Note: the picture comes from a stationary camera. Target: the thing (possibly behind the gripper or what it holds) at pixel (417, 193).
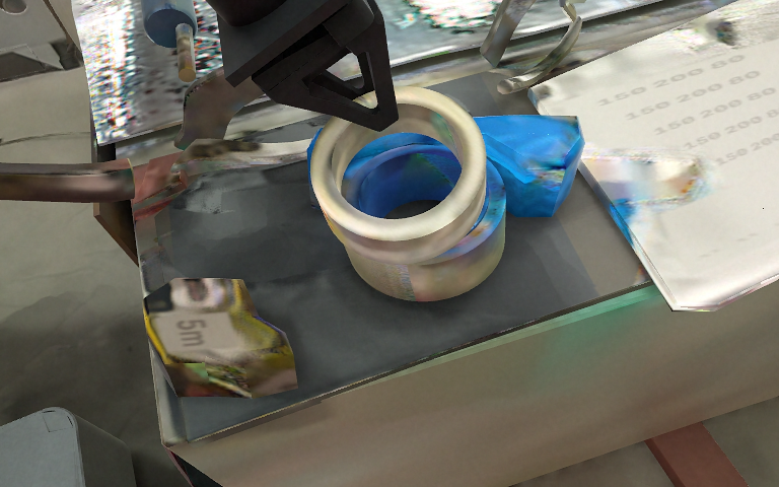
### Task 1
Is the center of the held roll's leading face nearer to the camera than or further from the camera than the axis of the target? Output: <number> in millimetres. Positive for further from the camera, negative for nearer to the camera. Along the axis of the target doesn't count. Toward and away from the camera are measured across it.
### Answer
-11.1

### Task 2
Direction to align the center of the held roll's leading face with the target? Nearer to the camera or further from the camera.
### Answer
further

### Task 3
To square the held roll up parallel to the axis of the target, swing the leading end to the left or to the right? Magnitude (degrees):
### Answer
4° left

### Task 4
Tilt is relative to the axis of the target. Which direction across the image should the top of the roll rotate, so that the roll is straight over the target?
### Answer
Right

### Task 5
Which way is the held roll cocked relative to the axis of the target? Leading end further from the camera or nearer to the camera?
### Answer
further

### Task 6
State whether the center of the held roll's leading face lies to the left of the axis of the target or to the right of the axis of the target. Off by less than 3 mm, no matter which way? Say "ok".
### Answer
left

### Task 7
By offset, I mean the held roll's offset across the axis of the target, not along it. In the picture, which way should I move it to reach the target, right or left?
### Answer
right

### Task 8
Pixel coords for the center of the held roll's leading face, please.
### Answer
[401, 185]

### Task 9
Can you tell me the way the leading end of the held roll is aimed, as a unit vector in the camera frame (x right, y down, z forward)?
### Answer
[0.13, 0.43, 0.89]

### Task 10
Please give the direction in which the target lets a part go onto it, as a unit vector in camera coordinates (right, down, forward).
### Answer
[0.07, 0.54, 0.84]

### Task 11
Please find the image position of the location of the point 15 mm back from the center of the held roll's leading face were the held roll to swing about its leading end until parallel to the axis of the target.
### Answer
[400, 168]

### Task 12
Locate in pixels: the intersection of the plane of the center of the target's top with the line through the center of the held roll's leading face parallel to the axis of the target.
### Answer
[404, 209]

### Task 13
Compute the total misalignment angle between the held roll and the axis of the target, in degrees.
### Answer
7
